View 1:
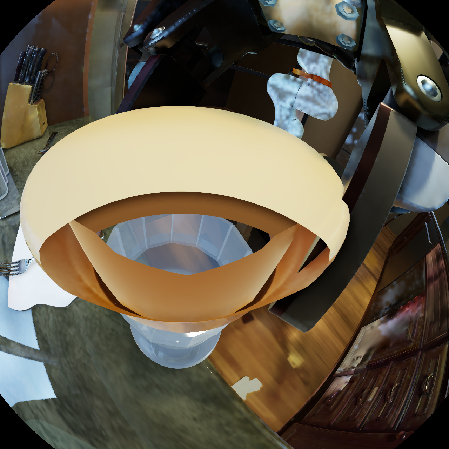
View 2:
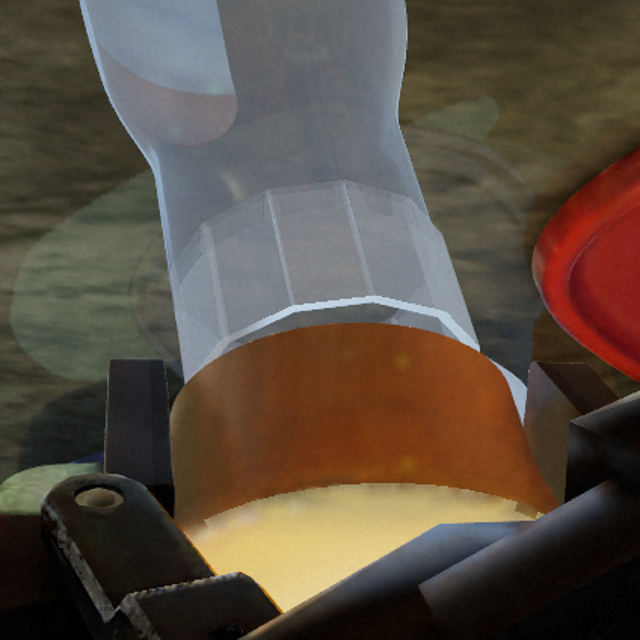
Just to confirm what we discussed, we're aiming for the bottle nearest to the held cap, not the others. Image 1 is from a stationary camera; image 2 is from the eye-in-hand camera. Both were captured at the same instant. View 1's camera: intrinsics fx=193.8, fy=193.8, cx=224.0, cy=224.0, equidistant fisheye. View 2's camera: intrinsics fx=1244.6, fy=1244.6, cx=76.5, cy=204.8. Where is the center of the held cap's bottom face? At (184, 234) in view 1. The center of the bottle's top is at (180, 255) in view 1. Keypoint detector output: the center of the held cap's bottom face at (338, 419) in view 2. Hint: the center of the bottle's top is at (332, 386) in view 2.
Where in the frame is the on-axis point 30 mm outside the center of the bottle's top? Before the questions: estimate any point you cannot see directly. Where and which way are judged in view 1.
(196, 141)
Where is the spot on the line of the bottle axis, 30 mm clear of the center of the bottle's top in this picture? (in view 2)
(379, 591)
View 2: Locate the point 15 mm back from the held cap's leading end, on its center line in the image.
(351, 522)
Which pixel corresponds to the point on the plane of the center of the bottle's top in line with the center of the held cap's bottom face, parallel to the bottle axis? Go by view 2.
(329, 380)
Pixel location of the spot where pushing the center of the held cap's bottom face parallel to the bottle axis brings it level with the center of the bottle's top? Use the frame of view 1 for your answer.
(182, 250)
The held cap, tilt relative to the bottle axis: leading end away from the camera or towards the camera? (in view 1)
Towards
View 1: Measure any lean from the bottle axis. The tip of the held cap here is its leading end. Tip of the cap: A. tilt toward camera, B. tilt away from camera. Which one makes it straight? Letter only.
B
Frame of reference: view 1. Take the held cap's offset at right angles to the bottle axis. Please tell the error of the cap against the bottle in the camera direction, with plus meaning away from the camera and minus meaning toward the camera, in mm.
+2 mm
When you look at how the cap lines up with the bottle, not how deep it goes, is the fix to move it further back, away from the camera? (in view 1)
No
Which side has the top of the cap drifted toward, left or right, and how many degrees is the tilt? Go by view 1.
Left, 4°
